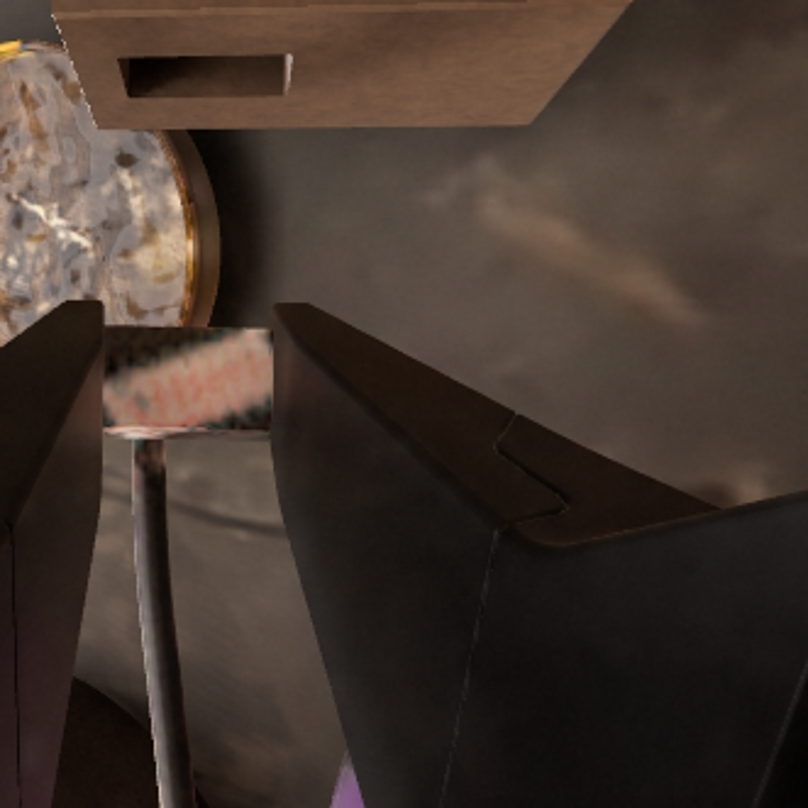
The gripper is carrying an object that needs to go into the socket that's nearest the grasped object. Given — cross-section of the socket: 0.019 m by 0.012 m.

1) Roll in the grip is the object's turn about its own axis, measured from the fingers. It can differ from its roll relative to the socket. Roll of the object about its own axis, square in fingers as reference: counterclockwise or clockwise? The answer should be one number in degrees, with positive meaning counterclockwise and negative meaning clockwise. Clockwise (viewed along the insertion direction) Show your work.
Across its leading end, its midline runs from [102, 334] to [271, 338]
Square in the fingers, that would run from [102, 332] to [270, 340]
So it's rolled about 7° counterclockwise
So: 7

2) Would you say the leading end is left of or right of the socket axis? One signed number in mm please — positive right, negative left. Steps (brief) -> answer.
Leading end at [186, 336], socket at [205, 77]
Gap along the axis ≈ 30.0 mm
Pushed straight in, it lands at [189, 69]
Its miss has a component of 15.9 px left
Scale that way ≈ 8.9 px/mm
Offset = 15.9 / 8.9 = 1.8 mm
So: -1.8

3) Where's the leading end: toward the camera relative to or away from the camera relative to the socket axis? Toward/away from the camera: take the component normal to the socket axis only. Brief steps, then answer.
Leading end at [186, 336], socket at [205, 77]
Gap along the axis ≈ 30.0 mm
Pushed straight in, it lands at [189, 69]
Its miss has a component of 7.9 px toward the camera
Scale that way ≈ 3.51 px/mm
Offset = 7.9 / 3.51 = 2.3 mm
So: toward

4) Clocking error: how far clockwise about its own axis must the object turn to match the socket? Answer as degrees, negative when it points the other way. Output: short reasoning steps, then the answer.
Across its leading end, its midline runs from [102, 334] to [271, 338]
Matched to the socket, that would run from [102, 334] to [271, 338]
So it's rolled about 0°
So: 0

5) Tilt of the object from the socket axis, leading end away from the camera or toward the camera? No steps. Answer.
away

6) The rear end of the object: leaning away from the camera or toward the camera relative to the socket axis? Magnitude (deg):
toward, 4°

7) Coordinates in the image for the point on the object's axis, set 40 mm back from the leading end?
[174, 746]

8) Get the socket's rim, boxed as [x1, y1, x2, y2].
[116, 54, 292, 98]

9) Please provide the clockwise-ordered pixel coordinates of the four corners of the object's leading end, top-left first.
[96, 323], [273, 327], [269, 348], [109, 345]

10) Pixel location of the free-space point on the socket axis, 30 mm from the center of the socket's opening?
[203, 339]

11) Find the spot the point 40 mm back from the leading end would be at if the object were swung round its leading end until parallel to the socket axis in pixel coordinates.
[181, 741]

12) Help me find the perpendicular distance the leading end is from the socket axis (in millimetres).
2.9 mm
